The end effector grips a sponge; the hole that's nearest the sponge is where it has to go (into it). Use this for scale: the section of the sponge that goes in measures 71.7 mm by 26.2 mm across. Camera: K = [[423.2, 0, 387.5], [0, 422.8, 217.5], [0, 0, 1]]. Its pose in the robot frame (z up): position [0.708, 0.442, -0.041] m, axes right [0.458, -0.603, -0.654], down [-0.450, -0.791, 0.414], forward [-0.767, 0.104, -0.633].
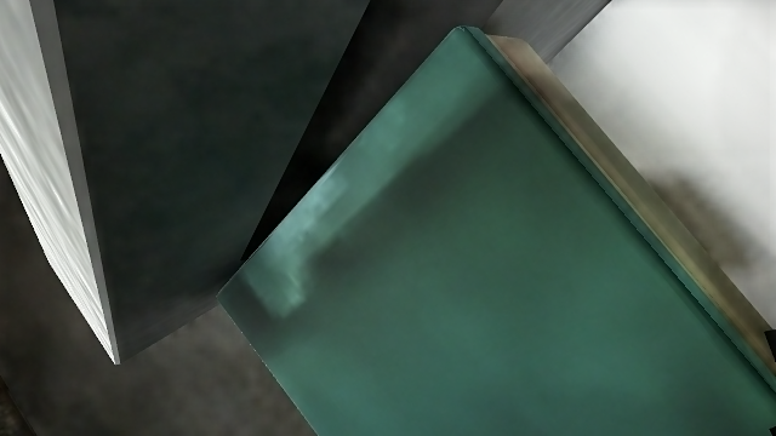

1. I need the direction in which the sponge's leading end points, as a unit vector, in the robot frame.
[0.01, 1.00, 0.03]

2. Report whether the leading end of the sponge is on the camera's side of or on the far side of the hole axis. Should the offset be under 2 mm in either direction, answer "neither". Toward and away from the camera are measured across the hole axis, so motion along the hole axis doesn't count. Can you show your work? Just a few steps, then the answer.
Leading end at x=342, y=180, hole at x=364, y=128
Gap along the axis ≈ 0.6 mm
Pushed straight in, it lands at x=340, y=178
Its miss has a component of 24.4 px away from the camera
Scale that way ≈ 1.66 px/mm
Offset = 24.4 / 1.66 = 14.7 mm
Answer: Far side

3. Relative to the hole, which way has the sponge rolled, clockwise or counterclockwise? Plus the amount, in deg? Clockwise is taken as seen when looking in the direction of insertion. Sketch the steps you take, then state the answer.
Across its leading end, its midline runs from x=258, y=271 to x=489, y=22
Matched to the hole, that would run from x=287, y=253 to x=459, y=25
So it's rolled about 14° clockwise
Answer: 14° clockwise

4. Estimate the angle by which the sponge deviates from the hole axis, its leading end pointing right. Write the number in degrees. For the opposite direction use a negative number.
-1

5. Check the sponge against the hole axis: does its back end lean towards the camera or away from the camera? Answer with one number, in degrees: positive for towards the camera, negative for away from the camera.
-2

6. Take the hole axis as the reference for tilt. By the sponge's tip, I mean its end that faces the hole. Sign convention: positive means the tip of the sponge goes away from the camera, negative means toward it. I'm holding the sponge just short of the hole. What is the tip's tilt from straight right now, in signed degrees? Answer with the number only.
-2

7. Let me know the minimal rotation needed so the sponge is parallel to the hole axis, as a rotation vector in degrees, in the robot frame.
[-2, 0, 1]

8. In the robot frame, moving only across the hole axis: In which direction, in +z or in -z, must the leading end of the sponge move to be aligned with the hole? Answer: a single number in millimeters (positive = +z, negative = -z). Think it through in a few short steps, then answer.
Move right ≈ 8.0 mm, along [0.65, 0.00, -0.76]
Move away from the camera ≈ -14.6 mm, along [-0.76, 0.00, -0.65]
z: 8.0 × -0.76 + -14.6 × -0.65 = 3.4 mm
Answer: 3.4

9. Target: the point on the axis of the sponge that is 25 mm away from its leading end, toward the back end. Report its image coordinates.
x=428, y=290

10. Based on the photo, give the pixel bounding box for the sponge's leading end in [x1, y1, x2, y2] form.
[211, 16, 514, 297]

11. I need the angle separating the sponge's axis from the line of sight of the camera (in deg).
78

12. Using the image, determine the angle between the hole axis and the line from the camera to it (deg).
73

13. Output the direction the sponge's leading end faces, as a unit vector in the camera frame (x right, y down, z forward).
[-0.62, -0.78, 0.07]

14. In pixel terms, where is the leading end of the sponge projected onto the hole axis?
x=366, y=131

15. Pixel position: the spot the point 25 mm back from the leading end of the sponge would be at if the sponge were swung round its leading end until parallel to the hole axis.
x=426, y=292
